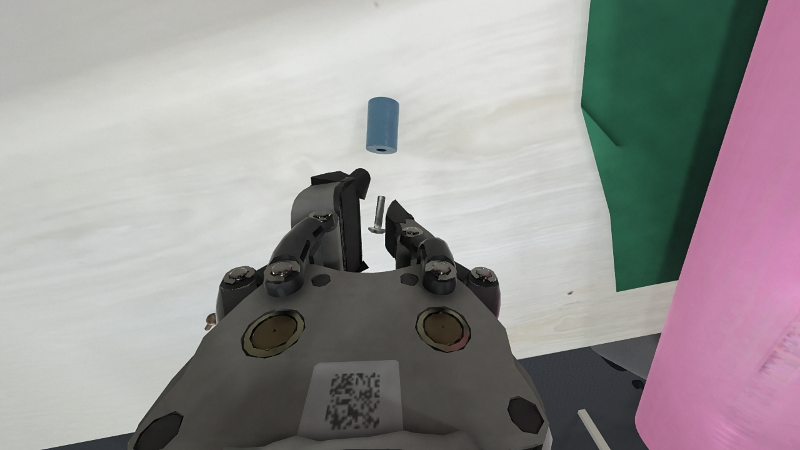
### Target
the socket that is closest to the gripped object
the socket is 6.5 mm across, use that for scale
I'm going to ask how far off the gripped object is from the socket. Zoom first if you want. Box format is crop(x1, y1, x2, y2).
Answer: crop(320, 100, 450, 230)
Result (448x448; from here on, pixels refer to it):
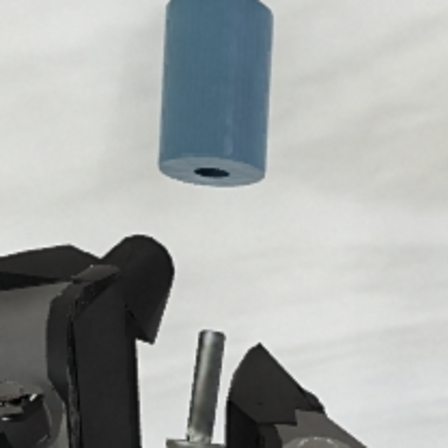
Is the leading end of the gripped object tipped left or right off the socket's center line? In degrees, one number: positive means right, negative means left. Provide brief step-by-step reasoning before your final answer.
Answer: Leading end at (212, 331)
20 mm back along its center line: (198, 443)
If it were straight, that would be at (206, 443)
The difference has a component of 8.4 px left
At about 5.63 px/mm, that's 8.4 / 5.63 = 1.5 mm
Its rear end leans asin(1.5 / 20) = 4° that way, so its leading end points right
Answer: 4
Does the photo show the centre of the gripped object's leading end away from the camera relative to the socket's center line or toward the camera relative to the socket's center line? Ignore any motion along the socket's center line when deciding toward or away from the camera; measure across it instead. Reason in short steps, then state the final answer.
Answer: Leading end at (212, 331), socket at (211, 172)
Gap along the axis ≈ 28.6 mm
Pushed straight in, it lands at (220, 169)
Its miss has a component of 4.4 px toward the camera
Scale that way ≈ 1.53 px/mm
Offset = 4.4 / 1.53 = 2.9 mm
Answer: Toward
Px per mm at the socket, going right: 5.6
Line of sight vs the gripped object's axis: 85°
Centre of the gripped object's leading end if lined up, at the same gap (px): (203, 332)
